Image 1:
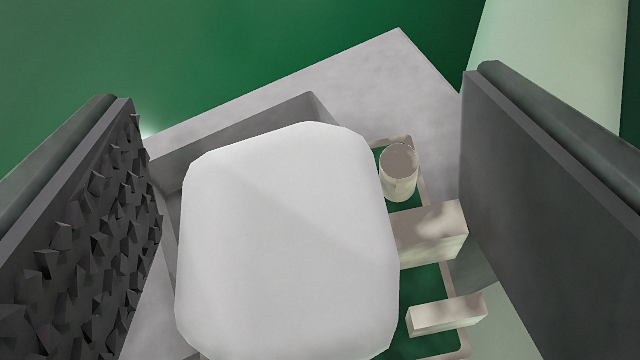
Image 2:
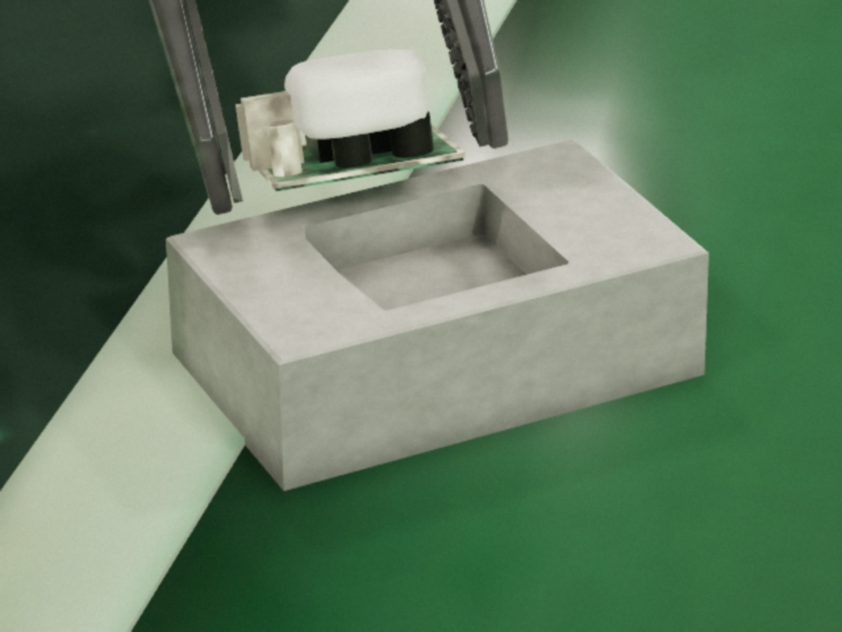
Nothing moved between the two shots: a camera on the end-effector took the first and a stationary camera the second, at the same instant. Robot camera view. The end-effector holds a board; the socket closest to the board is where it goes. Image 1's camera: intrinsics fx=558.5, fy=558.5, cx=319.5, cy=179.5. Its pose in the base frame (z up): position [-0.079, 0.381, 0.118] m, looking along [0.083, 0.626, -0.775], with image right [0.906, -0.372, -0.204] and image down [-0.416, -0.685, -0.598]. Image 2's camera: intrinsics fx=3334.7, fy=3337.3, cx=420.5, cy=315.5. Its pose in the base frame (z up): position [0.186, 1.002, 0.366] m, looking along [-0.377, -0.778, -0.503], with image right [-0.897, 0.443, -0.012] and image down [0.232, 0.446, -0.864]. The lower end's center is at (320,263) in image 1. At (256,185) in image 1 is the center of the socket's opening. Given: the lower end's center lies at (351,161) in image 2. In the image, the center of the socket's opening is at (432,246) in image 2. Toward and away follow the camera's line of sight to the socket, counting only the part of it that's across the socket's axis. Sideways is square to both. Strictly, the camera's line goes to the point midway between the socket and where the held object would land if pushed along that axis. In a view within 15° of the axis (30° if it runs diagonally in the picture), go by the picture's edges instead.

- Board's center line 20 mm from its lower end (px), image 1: (306,230)
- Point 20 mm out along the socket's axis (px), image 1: (223,119)
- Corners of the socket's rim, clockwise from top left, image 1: (140,165), (317,86), (394,208), (178,310)
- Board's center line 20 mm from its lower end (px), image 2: (339,69)
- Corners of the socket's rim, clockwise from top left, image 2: (296,229), (482,183), (570,263), (377,313)
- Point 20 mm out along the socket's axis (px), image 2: (430,160)
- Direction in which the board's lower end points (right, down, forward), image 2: [0.13, 0.96, 0.24]
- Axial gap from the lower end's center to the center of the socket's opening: 7.9 mm
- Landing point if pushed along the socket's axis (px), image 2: (352,193)
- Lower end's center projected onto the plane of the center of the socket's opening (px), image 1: (330,285)

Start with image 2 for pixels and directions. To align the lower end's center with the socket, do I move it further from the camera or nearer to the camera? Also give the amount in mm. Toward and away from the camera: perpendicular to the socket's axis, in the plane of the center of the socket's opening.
Nearer, 23.7 mm

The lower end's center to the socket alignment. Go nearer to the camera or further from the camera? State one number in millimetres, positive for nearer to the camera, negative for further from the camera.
23.7

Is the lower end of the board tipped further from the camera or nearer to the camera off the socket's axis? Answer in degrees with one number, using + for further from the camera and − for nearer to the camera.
-16

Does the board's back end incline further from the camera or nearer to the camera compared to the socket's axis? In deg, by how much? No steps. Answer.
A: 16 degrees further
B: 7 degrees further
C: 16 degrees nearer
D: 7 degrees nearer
A

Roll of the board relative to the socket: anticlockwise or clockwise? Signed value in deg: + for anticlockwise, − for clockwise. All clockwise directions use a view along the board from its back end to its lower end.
-14

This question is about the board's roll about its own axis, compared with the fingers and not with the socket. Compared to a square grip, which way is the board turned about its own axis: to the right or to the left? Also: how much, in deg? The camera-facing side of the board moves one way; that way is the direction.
Right, 6 degrees
